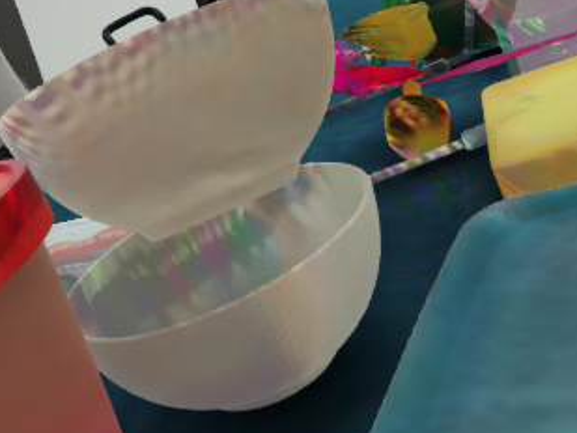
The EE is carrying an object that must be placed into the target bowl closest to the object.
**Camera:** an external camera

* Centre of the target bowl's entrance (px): (209, 242)
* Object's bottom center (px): (225, 211)
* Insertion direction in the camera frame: [0.41, 0.86, 0.31]
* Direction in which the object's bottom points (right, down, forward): [0.42, 0.91, 0.03]
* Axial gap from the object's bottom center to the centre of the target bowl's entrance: 9 mm
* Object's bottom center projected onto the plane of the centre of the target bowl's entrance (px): (236, 233)
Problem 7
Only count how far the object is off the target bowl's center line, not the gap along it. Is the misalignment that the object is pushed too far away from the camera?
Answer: No
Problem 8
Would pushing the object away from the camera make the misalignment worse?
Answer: No
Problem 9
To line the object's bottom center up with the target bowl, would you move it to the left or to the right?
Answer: Left
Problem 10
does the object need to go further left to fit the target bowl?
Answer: yes
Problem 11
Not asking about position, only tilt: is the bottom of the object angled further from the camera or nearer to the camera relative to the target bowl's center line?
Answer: Nearer
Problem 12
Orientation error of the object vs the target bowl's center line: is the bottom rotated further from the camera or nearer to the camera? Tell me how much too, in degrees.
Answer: Nearer, 16°
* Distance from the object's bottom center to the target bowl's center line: 11 mm
